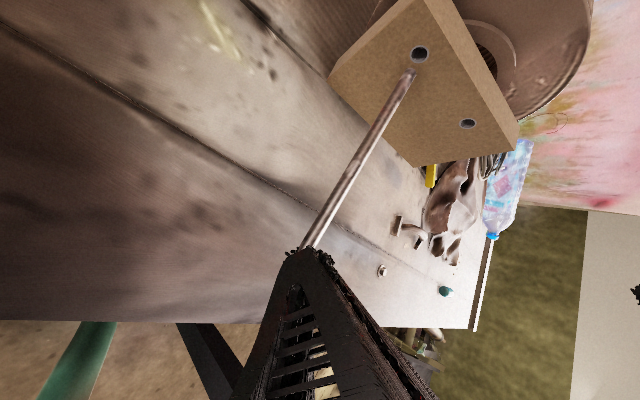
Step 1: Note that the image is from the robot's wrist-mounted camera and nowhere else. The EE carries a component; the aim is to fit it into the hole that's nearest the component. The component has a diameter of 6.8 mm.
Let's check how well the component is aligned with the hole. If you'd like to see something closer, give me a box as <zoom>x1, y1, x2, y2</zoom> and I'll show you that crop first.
<zoom>360, 10, 460, 110</zoom>
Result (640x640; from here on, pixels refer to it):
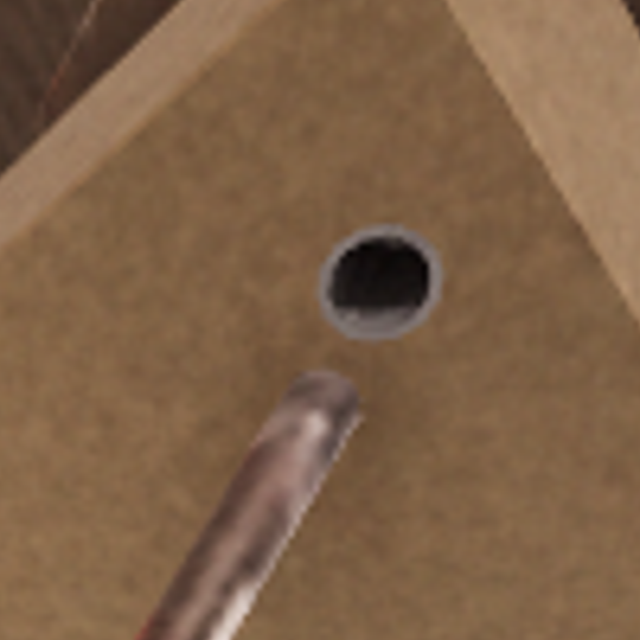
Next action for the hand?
Swing the component's rear end 6.9° right and 3.2° towards the camera, pivoting on its leading end. Shift the component 1 mm right and 3 mm towards the camera. Then push it straight in.
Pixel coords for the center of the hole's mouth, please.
(378, 285)
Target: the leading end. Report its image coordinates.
(321, 405)
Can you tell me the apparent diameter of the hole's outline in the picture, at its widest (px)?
106 px
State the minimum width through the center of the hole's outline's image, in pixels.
91 px
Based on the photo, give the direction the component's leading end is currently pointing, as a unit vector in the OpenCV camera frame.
[0.51, -0.84, 0.20]
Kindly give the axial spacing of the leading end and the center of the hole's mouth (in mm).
10 mm
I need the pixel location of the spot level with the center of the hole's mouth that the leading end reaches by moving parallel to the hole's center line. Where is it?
(356, 321)
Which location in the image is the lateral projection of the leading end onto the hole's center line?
(343, 371)
